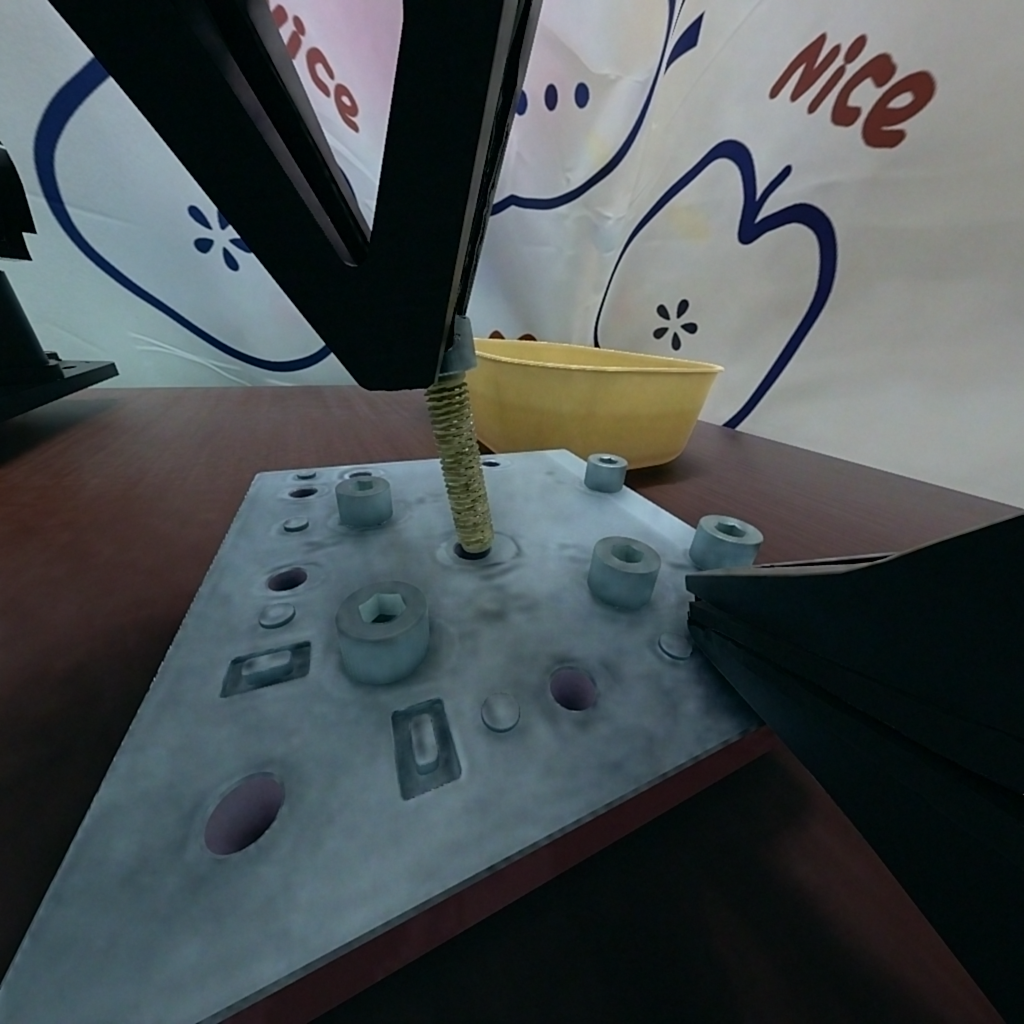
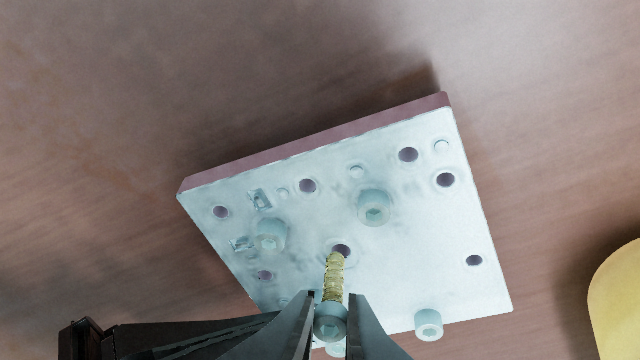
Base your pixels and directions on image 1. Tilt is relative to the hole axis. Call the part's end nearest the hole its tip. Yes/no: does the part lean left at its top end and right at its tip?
yes
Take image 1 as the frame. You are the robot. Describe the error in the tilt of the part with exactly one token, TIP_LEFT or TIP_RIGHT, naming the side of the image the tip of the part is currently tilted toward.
TIP_RIGHT
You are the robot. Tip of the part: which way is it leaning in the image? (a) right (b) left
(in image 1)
a
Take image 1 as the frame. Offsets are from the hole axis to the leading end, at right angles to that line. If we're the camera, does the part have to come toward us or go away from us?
away from us
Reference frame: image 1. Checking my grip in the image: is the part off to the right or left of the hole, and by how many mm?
Right, 1 mm
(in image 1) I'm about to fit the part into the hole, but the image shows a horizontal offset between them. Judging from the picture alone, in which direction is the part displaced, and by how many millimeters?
Right, 1 mm.
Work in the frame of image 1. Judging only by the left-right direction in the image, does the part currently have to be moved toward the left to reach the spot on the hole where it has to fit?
Yes
